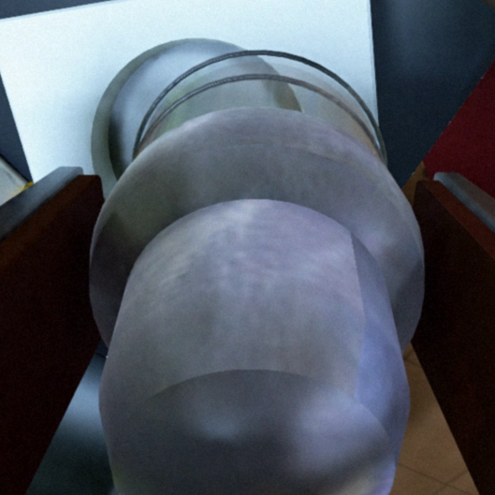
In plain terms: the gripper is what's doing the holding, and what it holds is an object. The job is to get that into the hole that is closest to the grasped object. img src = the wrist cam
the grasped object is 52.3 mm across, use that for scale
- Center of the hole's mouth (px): (201, 157)
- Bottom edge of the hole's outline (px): (205, 260)
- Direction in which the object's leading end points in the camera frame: [0.00, -0.44, 0.90]
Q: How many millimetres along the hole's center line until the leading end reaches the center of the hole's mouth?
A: Hard to tell when looking along the axis: about 13 to 25 mm. A look from the side would settle it.
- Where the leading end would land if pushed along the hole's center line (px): (260, 168)
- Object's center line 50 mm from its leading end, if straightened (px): (250, 286)
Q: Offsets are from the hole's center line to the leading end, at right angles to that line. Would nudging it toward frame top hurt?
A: No
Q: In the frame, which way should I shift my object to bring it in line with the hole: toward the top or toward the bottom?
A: top
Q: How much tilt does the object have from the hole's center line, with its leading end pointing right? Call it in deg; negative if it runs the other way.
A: -1
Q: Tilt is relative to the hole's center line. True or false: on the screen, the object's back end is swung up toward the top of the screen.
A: False
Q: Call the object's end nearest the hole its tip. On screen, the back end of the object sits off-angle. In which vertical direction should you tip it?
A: Up
